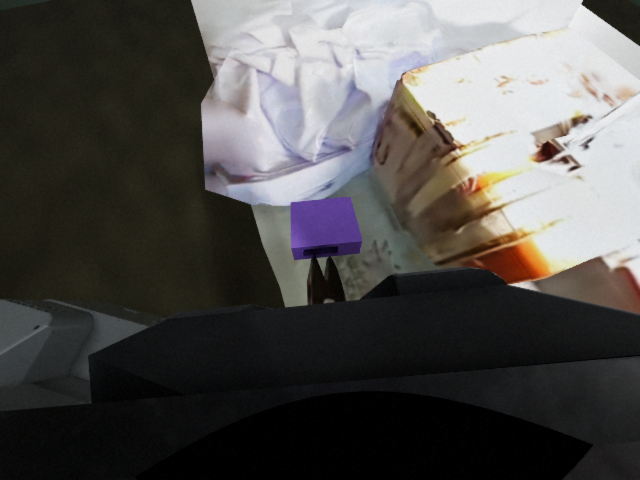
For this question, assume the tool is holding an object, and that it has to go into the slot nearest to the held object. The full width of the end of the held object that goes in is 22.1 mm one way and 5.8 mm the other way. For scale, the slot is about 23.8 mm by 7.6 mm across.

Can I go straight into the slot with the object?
Not yet. Turn the object 24.3° anticlockwise, as seen from its back end. Then slide it straight in.

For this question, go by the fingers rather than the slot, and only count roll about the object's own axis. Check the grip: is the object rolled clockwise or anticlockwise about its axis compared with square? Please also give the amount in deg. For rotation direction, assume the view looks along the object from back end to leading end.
27.4° clockwise
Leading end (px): [320, 256]
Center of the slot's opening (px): [320, 251]
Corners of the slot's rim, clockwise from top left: [302, 249], [338, 246], [337, 252], [303, 256]
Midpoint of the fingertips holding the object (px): [331, 325]
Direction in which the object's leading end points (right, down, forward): [-0.10, -0.78, 0.62]
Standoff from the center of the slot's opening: 0.37 cm
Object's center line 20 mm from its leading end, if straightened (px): [324, 283]
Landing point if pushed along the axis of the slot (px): [320, 251]
